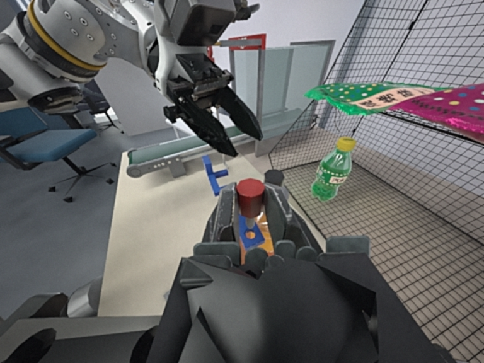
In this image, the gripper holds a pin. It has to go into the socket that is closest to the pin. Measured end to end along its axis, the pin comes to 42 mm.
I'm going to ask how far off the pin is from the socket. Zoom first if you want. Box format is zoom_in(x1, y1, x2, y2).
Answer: zoom_in(200, 160, 300, 260)
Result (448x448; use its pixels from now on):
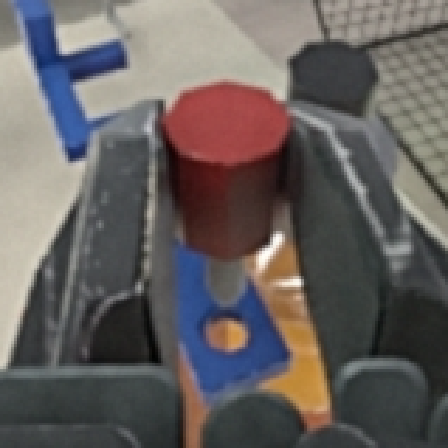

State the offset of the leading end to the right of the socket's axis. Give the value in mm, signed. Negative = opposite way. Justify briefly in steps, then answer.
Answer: Leading end at [225, 297], socket at [226, 327]
Gap along the axis ≈ 11.1 mm
Pushed straight in, it lands at [225, 327]
Its miss has a component of 1.0 px left
Scale that way ≈ 5.27 px/mm
Offset = 1.0 / 5.27 = 0.2 mm
Answer: -0.2

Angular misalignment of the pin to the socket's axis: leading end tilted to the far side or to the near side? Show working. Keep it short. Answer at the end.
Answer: If it were straight, the pin would be seen about 30° from end-on
It's seen about 34° from end-on
Its top leans 34 - 30 = 4° to the far side, so its leading end points to the near side
Answer: Near side

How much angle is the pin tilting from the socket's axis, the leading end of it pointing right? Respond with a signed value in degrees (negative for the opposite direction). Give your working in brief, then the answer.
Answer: Leading end at [225, 297]
30 mm back along its center line: [226, 179]
If it were straight, that would be at [226, 191]
The difference has a component of 0.4 px left
At about 6.75 px/mm, that's 0.4 / 6.75 = 0.1 mm
Its top leans asin(0.1 / 30) = 0° that way
Answer: 0

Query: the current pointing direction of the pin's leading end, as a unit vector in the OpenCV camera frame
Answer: [0.03, 0.78, 0.62]

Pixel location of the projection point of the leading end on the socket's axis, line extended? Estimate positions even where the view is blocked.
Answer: [227, 296]
